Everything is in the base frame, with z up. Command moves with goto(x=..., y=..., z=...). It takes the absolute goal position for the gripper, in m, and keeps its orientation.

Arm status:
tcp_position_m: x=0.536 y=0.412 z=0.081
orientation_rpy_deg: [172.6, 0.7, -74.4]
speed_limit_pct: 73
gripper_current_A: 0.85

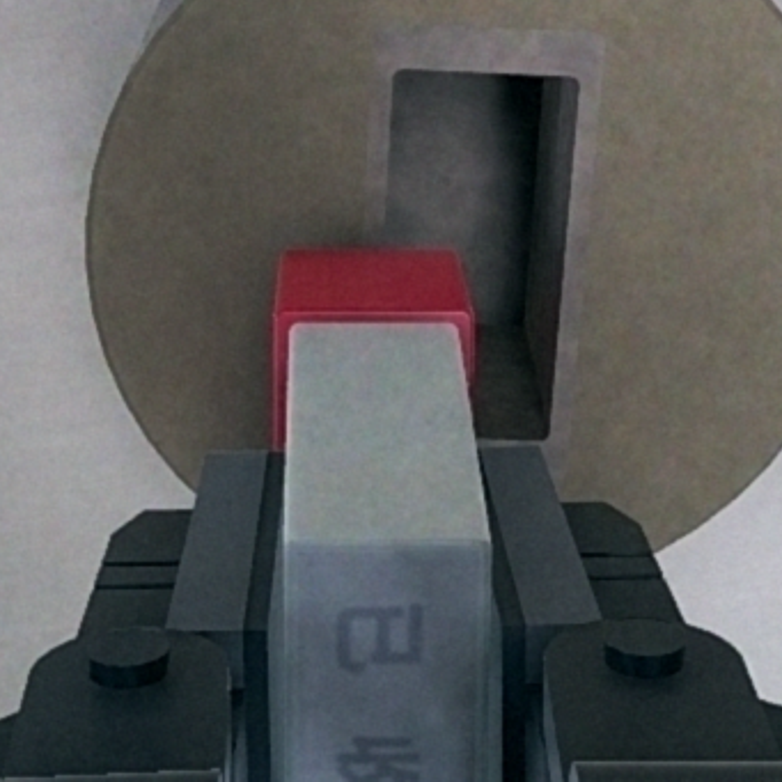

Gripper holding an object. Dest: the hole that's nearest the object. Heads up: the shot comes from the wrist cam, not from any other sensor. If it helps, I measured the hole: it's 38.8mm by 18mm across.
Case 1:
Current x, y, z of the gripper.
x=0.536 y=0.412 z=0.081
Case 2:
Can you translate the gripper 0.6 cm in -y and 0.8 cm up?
goto(x=0.536, y=0.406, z=0.089)
